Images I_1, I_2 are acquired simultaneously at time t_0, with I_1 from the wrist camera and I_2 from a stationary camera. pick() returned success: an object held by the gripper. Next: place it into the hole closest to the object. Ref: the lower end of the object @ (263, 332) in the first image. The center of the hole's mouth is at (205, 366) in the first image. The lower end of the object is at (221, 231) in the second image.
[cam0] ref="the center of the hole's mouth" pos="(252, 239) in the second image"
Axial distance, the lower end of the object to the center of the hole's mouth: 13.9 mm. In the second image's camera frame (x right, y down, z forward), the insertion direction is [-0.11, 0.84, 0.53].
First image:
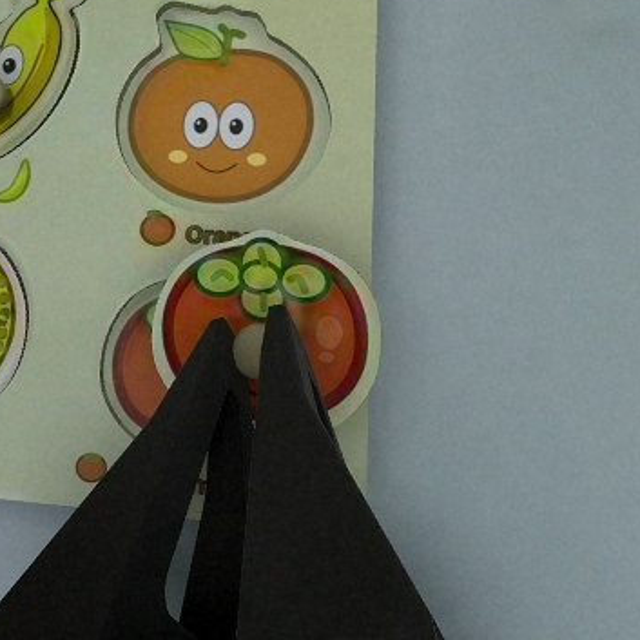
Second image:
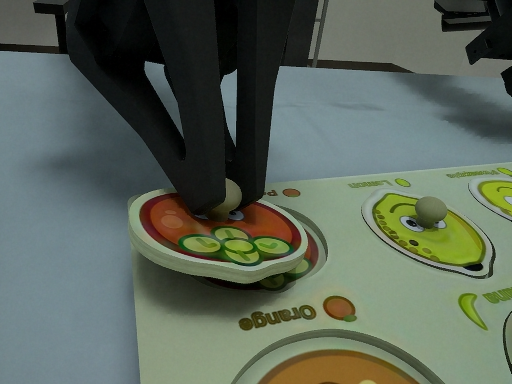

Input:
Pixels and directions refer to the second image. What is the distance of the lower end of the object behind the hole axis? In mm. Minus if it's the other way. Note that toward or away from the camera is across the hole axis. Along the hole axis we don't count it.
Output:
-14
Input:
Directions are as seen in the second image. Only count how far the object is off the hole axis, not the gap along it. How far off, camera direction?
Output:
14 mm too close to the camera.
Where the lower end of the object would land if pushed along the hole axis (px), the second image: (219, 265)
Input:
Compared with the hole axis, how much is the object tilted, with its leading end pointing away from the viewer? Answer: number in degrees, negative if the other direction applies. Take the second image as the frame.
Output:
-10
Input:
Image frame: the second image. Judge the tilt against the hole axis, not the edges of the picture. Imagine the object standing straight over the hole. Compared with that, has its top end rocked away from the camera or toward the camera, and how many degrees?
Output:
Away from the camera, 10 degrees.
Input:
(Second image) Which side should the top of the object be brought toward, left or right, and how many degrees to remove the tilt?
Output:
Left, 8°
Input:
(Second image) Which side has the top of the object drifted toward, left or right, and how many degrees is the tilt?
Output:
Right, 8°
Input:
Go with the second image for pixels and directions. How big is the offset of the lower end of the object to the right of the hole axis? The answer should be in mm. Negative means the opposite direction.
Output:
-10
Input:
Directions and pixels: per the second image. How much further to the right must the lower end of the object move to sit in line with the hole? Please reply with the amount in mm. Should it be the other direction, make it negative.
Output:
+10
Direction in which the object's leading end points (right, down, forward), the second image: [-0.24, 0.90, 0.36]
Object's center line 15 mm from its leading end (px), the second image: (232, 186)
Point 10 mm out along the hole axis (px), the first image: (200, 369)
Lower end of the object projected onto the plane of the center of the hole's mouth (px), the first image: (264, 331)
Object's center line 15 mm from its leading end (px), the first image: (248, 341)
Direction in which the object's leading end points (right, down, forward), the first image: [0.30, 0.07, 0.95]
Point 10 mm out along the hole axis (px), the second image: (255, 217)
